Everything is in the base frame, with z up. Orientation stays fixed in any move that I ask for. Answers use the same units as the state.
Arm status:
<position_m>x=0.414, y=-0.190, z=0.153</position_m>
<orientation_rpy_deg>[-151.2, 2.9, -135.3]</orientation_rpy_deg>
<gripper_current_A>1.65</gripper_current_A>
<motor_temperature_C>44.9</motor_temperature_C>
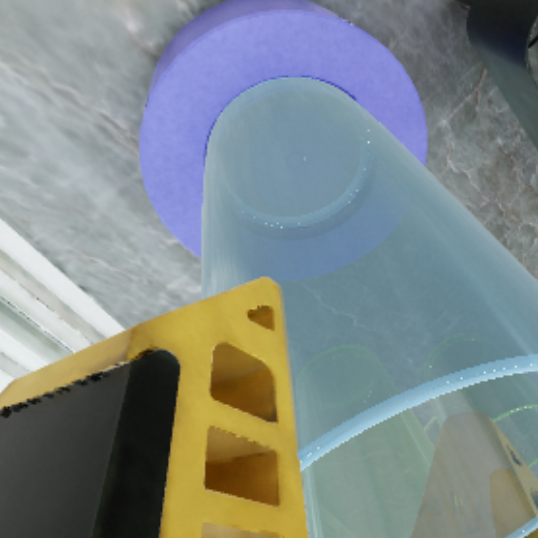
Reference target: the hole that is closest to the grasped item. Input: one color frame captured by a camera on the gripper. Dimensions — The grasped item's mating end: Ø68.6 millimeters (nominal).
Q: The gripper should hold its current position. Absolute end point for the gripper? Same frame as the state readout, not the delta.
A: x=0.414, y=-0.190, z=0.153
